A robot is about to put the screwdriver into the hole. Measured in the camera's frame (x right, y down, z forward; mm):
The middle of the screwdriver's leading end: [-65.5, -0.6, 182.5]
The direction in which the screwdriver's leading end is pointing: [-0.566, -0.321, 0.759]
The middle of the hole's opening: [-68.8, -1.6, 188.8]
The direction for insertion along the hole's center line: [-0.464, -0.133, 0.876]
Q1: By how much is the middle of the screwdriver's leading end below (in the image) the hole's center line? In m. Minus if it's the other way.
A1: 0.000

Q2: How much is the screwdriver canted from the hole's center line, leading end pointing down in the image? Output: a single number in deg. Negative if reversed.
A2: -12

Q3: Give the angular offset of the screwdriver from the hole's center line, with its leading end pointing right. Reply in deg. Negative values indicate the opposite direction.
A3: -7
